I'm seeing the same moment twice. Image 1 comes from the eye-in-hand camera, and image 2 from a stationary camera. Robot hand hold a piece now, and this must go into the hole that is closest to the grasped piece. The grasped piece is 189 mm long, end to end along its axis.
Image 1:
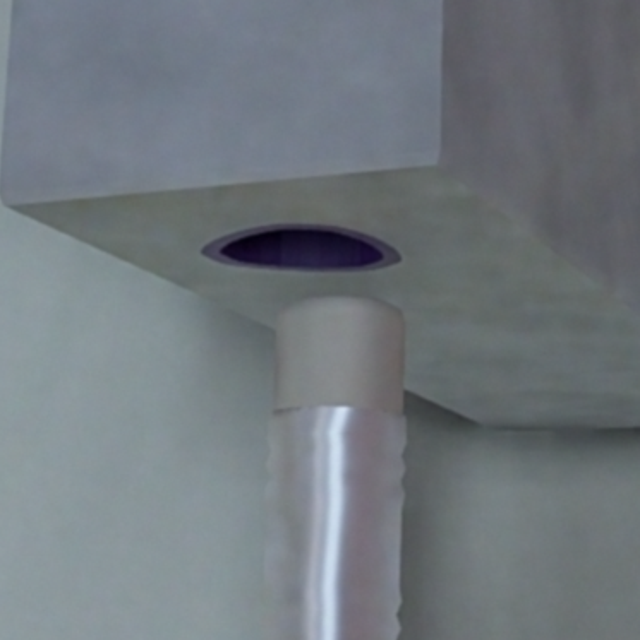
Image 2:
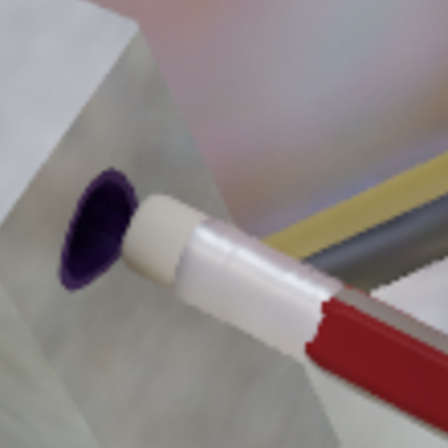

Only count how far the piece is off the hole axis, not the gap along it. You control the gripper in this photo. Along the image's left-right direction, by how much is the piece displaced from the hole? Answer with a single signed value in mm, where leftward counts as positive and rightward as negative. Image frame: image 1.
-2.2 mm
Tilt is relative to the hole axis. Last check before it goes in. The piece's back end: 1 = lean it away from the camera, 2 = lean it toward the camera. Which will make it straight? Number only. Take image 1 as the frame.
2
